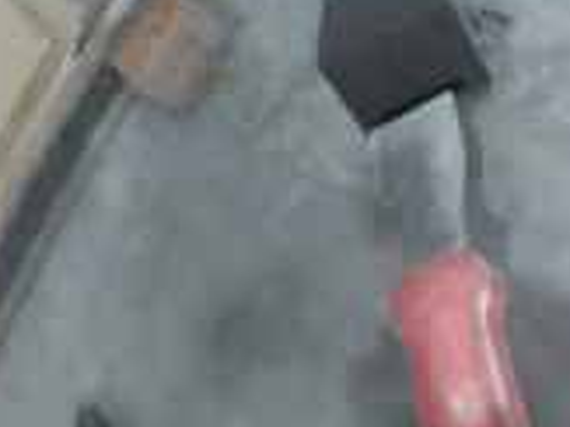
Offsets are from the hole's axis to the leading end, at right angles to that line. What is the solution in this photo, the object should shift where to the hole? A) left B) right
B
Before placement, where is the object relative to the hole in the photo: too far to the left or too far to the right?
It's too far to the left.
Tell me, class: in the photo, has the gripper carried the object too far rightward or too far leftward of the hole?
It has carried it too far leftward.
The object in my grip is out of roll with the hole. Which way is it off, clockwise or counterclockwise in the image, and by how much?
Counterclockwise, by 7°.
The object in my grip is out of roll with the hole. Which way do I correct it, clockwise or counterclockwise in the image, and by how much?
Clockwise, by 7°.
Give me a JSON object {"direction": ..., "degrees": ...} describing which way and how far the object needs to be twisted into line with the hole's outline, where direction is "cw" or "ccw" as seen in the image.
{"direction": "cw", "degrees": 7}
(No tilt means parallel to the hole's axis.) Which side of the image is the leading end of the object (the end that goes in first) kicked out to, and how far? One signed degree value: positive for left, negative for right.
2°
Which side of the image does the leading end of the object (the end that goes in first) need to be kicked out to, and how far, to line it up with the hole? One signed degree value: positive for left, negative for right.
-2°
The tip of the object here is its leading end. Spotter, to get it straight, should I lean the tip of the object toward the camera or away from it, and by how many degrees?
Away from the camera, 10°
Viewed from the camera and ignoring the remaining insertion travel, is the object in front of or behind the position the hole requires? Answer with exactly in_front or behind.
in_front
